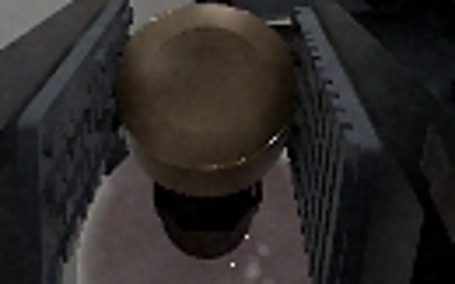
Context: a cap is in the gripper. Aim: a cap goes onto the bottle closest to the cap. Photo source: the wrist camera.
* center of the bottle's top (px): (207, 176)
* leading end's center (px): (205, 116)
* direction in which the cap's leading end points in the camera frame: [0.00, 0.49, 0.87]
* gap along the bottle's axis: 23.0 mm
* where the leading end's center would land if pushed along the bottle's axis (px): (205, 162)
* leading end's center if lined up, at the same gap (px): (207, 133)
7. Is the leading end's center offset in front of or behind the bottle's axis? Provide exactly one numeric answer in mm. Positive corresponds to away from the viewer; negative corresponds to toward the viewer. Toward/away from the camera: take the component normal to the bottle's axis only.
+3.0
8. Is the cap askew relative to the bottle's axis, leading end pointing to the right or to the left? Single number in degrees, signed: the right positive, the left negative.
-1
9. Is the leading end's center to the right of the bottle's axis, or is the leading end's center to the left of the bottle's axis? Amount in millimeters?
left, 0.4 mm
